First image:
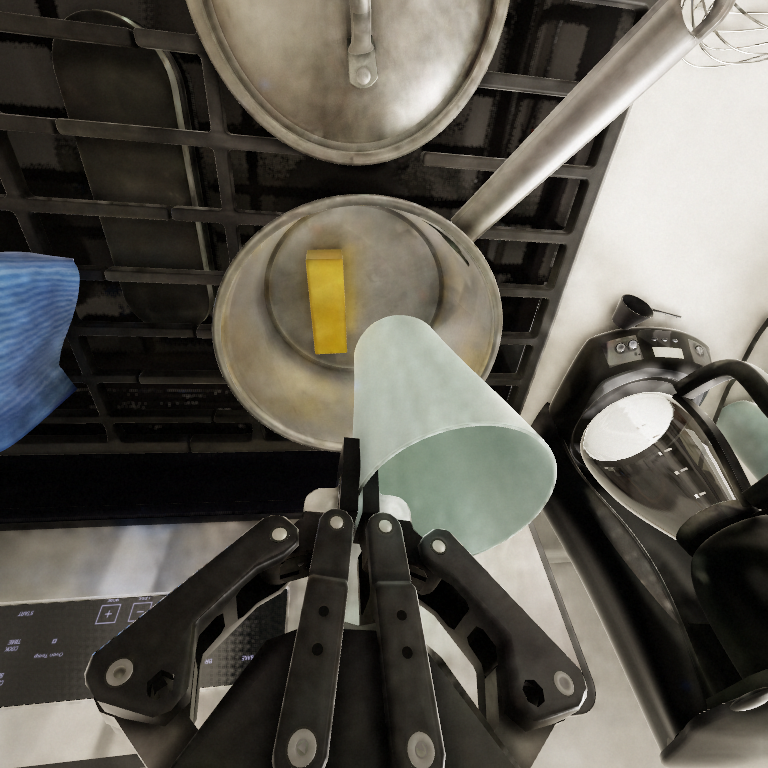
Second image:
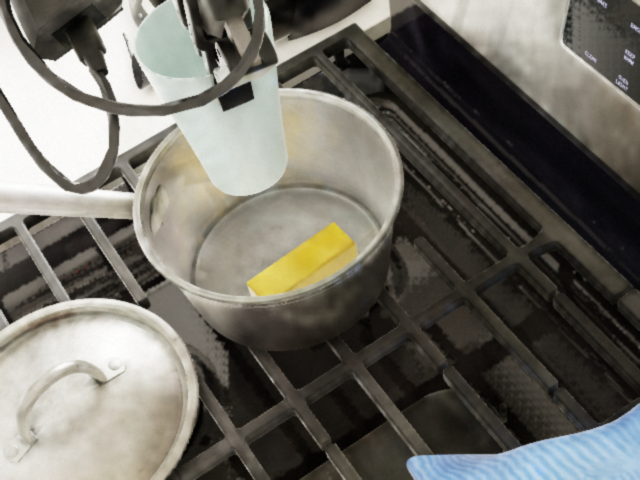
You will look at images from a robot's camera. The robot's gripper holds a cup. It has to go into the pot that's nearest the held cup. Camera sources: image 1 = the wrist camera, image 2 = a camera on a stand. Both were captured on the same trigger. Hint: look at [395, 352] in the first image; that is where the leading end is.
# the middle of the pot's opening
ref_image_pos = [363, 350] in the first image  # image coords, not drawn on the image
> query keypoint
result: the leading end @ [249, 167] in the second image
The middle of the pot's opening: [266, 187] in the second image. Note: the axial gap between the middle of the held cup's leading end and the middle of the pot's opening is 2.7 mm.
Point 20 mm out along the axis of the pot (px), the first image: [365, 366]
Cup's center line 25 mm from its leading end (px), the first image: [403, 371]
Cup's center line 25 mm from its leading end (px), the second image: [240, 143]
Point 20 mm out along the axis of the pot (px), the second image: [261, 169]
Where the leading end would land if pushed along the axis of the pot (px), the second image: [249, 169]
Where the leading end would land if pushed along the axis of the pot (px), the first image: [395, 350]
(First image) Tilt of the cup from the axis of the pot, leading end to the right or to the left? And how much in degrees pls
4° left
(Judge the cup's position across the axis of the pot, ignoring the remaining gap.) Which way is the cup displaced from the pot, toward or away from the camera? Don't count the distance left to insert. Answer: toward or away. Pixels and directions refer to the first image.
away
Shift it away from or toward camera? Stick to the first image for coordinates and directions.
Toward
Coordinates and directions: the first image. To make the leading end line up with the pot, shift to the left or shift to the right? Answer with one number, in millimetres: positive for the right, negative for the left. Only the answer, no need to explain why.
-21.6
